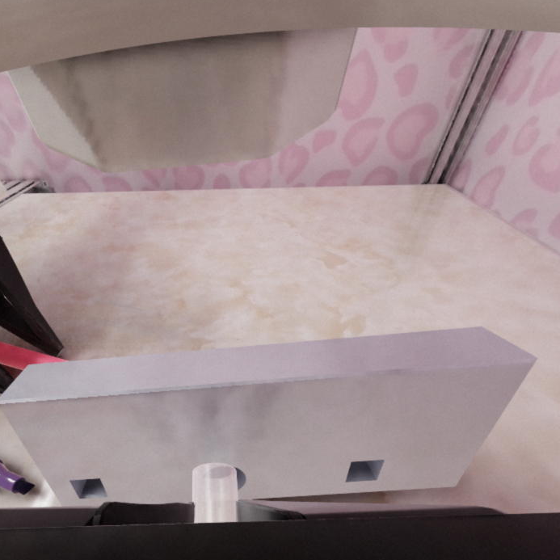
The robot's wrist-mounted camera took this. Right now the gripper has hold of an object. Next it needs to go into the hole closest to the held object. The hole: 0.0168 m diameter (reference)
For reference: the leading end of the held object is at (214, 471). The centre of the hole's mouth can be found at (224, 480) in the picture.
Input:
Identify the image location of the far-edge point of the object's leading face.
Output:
(215, 479)

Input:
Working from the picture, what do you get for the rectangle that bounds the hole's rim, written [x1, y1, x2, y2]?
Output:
[202, 465, 246, 493]

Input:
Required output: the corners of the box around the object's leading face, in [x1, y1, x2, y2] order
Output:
[192, 462, 236, 479]

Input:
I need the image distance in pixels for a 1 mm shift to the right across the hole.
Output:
2.6

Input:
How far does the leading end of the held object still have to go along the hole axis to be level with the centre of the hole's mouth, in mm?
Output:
5.1 mm

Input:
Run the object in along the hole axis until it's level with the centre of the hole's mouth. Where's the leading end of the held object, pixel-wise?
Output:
(213, 460)

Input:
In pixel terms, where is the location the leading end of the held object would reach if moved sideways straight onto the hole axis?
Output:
(224, 491)

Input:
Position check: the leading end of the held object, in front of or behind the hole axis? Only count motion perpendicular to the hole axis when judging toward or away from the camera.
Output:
in front

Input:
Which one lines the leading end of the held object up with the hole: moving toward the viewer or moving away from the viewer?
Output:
away

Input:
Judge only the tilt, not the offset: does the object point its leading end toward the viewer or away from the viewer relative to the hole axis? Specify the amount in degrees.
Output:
16° toward

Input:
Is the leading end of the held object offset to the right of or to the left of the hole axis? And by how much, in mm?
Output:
3.3 mm left

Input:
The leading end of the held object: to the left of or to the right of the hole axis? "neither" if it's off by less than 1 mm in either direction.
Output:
left

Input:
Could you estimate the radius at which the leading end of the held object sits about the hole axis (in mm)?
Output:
12.3
